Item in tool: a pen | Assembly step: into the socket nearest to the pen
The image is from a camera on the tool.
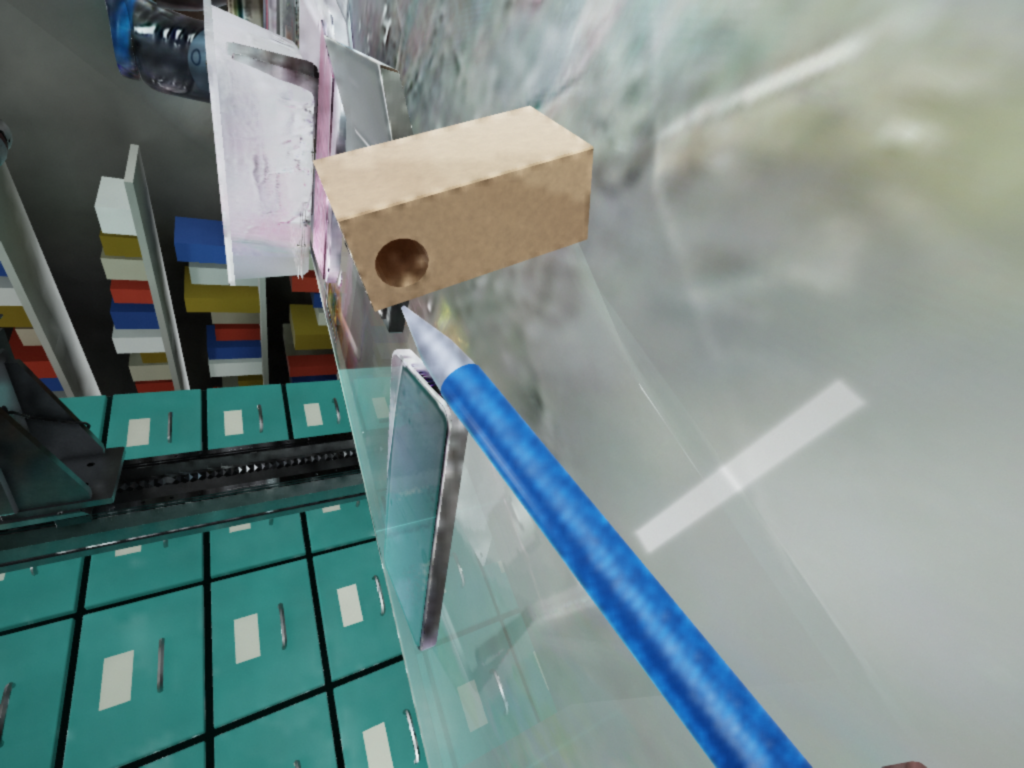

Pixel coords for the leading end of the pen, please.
(403, 307)

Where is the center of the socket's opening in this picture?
(402, 263)

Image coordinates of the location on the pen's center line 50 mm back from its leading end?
(561, 509)

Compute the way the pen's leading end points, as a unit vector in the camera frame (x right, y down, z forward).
[-0.58, -0.67, 0.46]

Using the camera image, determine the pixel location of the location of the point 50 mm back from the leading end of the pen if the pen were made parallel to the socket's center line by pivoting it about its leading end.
(509, 525)

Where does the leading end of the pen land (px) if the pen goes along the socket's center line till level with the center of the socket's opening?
(377, 254)

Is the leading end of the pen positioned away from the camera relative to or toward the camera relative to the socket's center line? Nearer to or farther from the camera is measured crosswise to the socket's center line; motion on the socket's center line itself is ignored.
Toward

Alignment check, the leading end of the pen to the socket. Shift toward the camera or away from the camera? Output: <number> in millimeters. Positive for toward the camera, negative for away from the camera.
-4.9

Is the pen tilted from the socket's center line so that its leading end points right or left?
Left

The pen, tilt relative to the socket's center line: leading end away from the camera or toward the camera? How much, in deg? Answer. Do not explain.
Toward, 8 deg

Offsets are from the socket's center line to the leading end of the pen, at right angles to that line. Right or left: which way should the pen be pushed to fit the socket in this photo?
It should be pushed to the right.
